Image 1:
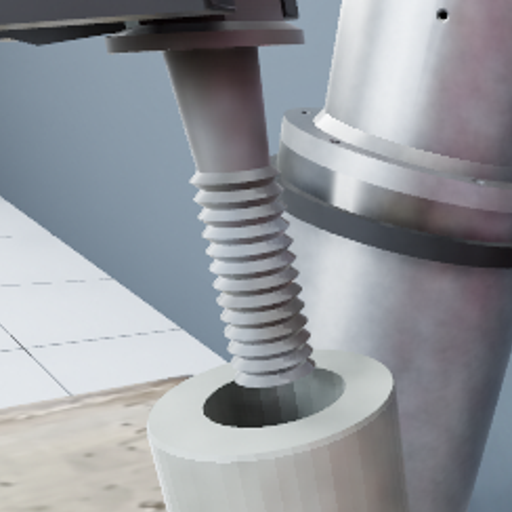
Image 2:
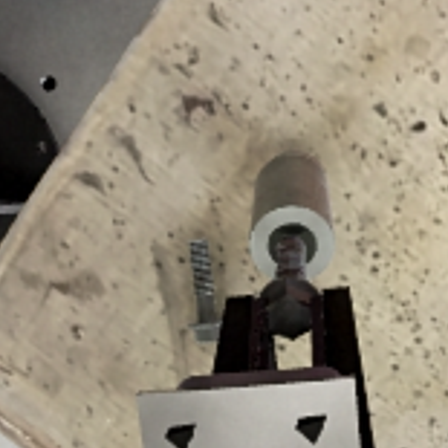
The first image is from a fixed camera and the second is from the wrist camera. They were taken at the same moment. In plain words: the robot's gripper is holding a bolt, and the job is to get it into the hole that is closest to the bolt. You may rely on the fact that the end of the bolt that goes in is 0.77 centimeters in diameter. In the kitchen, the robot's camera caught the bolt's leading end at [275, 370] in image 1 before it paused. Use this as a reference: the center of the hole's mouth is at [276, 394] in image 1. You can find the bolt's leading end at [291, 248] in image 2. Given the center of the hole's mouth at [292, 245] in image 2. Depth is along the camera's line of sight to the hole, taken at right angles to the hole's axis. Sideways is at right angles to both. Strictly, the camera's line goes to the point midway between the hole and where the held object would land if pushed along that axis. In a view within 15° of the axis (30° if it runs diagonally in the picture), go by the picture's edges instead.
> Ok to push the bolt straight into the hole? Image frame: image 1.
Yes. It's lined up and straight, so push it straight in.
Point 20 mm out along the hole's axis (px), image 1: [239, 196]
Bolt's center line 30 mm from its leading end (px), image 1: [210, 48]
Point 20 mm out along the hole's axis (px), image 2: [292, 279]
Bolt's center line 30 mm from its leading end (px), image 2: [290, 304]
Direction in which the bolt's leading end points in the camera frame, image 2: [0.00, -0.45, 0.90]
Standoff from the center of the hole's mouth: 3 mm
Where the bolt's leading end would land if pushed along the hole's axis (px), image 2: [291, 244]
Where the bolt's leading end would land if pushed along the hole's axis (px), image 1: [280, 393]
